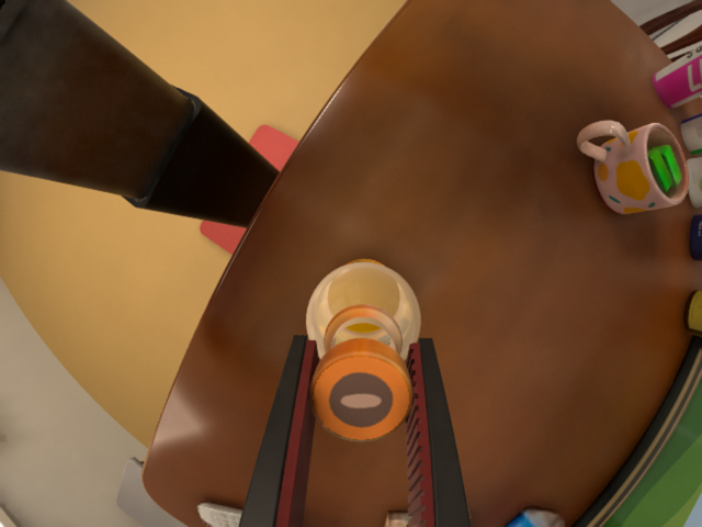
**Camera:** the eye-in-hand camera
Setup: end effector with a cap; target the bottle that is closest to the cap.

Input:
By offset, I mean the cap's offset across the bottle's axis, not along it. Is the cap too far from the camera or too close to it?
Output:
Too far from the camera, by 4.3 mm.
